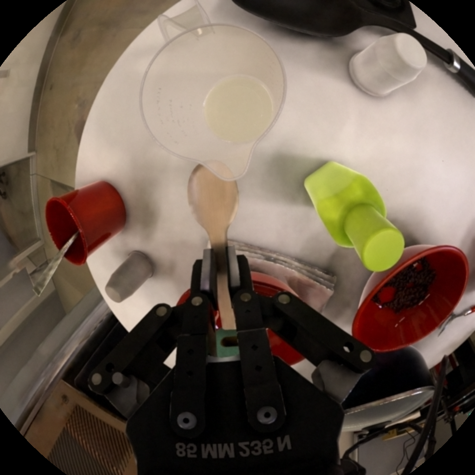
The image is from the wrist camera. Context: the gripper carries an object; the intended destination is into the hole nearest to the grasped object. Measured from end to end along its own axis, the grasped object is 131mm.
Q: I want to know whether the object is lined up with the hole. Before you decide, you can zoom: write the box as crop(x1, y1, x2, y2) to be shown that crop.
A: crop(180, 270, 280, 370)
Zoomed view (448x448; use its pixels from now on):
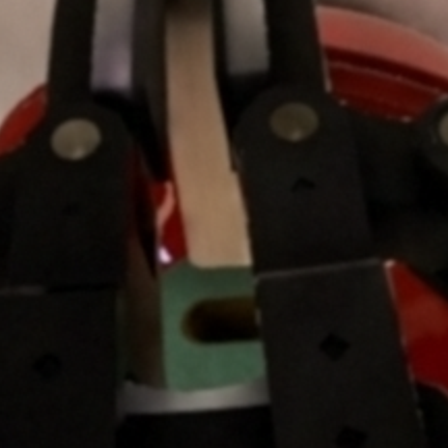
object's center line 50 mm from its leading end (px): (192, 30)
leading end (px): (224, 261)
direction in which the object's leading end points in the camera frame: [0.09, 0.96, 0.28]
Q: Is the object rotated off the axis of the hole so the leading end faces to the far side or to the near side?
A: near side
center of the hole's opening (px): (231, 319)
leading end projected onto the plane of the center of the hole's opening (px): (244, 323)
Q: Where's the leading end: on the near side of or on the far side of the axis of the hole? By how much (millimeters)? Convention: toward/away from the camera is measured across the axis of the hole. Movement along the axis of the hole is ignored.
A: near side, 2.0 mm
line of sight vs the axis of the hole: 36°
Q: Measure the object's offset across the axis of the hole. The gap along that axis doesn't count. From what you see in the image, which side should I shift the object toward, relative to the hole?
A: The left
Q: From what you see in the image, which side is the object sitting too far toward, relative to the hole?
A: The right
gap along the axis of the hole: 21.8 mm
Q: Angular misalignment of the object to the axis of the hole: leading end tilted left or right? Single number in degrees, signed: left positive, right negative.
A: 6
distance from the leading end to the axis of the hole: 3.1 mm
